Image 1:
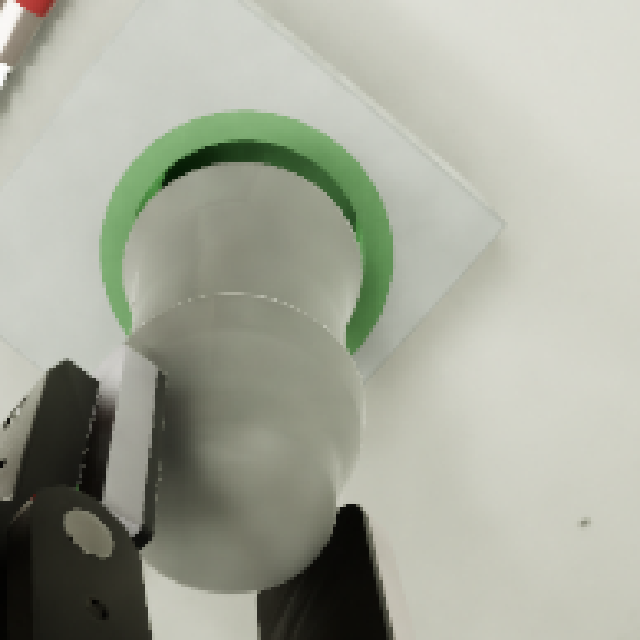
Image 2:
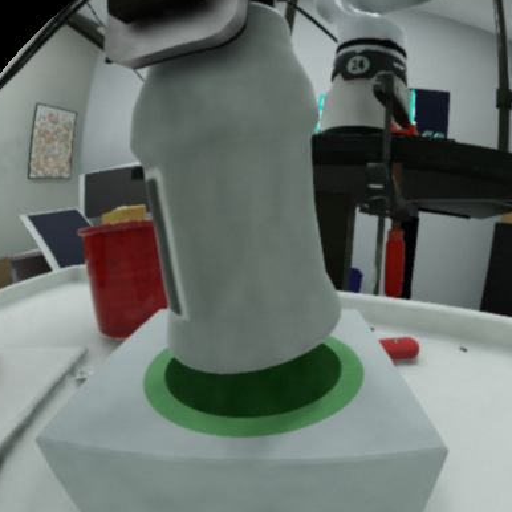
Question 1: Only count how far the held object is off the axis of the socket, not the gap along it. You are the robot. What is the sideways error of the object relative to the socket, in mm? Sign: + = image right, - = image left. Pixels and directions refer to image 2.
+0.7 mm
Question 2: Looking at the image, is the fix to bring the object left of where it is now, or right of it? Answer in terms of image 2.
The fix is to bring it left.
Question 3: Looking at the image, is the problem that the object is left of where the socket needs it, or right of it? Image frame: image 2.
It's right of it.
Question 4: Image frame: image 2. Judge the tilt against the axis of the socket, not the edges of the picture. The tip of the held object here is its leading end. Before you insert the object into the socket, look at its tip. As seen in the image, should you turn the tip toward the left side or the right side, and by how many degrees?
The left side, 9 degrees
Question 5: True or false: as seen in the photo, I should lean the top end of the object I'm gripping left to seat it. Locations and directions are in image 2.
False
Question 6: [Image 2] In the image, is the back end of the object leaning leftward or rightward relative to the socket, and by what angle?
Leftward, 9°
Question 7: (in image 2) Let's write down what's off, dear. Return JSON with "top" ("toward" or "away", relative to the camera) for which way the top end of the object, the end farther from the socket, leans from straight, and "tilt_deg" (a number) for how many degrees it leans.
{"top": "toward", "tilt_deg": 8}
